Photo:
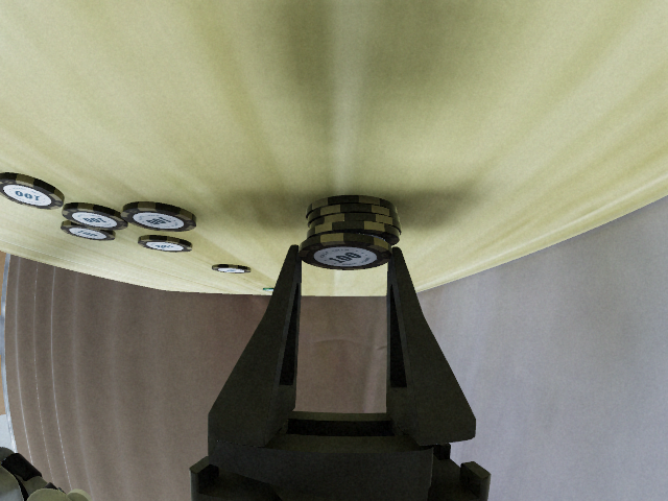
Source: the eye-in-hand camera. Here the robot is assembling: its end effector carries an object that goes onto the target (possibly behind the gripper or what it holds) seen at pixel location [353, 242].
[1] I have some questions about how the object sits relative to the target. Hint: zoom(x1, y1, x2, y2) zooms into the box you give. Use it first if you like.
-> zoom(260, 160, 470, 370)
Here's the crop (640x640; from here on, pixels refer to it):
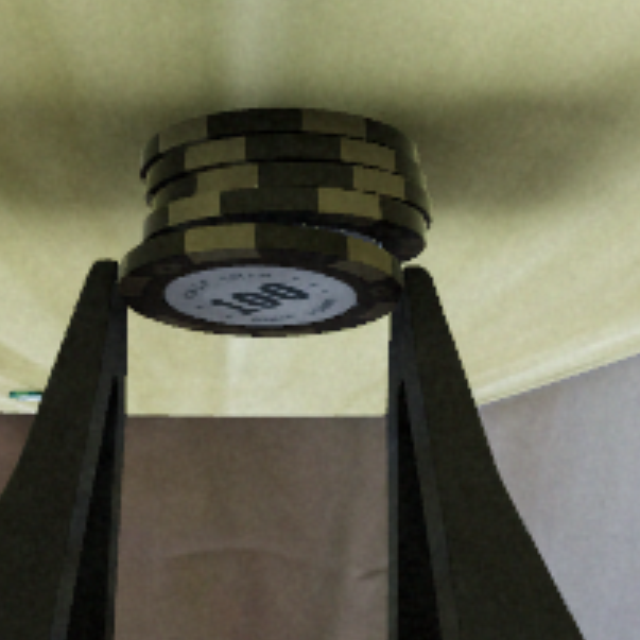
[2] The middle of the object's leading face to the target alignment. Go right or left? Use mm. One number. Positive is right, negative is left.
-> 3.3
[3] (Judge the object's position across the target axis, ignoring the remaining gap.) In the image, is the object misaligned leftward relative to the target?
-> Yes
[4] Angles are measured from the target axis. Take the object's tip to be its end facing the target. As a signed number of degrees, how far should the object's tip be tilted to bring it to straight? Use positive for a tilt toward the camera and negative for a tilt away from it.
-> +7°
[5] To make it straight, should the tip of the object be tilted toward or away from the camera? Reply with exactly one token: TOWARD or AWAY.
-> TOWARD
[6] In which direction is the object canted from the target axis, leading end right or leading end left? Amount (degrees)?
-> 1 degree right
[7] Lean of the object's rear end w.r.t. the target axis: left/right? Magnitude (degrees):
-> 1 degree left
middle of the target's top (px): [284, 251]
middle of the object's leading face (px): [260, 277]
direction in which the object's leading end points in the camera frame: [0.03, -0.94, 0.33]
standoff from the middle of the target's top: 3.7 mm
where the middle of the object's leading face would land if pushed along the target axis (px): [260, 251]
